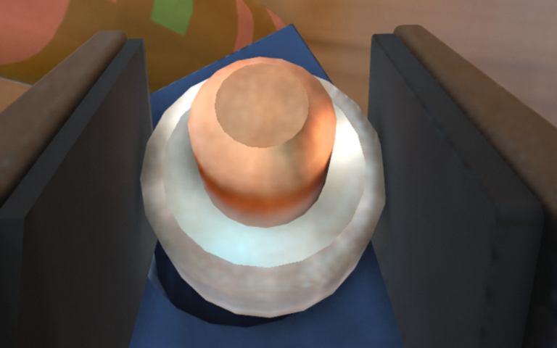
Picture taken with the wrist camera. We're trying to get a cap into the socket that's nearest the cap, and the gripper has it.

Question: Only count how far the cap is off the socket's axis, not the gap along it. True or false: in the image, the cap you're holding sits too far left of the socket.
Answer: False
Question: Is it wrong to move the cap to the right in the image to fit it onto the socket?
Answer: Yes
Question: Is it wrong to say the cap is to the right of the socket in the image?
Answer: No
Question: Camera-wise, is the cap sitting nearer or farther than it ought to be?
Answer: nearer
